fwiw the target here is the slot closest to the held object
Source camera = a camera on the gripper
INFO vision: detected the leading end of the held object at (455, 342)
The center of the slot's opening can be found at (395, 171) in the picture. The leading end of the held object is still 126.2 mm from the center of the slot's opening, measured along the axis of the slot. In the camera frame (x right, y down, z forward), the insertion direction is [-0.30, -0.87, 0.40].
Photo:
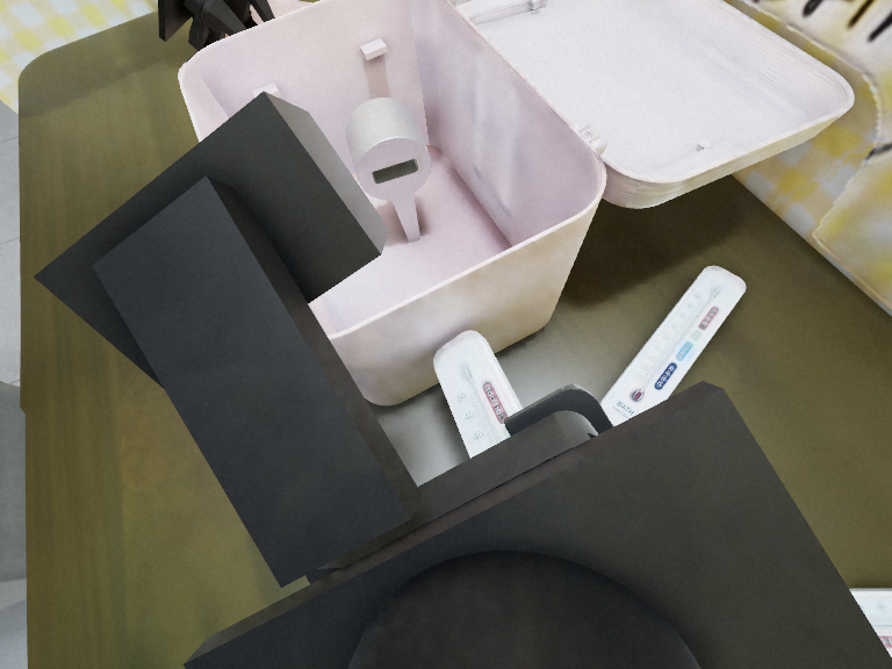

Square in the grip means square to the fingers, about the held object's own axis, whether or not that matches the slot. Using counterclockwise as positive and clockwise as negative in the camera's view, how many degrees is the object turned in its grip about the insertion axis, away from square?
+6°
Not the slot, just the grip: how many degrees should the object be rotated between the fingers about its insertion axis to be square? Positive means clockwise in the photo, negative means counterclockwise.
6°
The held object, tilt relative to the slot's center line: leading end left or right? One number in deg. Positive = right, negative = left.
-5
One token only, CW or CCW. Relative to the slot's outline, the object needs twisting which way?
CW
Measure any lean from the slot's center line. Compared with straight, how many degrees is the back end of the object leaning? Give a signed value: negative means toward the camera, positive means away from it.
-13°
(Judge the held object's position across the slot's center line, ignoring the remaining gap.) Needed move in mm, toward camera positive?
1.6 mm
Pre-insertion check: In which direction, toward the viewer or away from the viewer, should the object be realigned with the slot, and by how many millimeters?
Toward the viewer, 1.6 mm
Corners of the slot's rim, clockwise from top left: (370, 172), (416, 158), (419, 171), (375, 184)
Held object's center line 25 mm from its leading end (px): (473, 381)
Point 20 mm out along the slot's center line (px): (403, 193)
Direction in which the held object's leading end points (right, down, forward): [-0.33, -0.73, 0.60]
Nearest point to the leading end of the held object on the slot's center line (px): (454, 341)
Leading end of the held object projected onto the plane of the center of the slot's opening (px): (395, 173)
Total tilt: 14 degrees
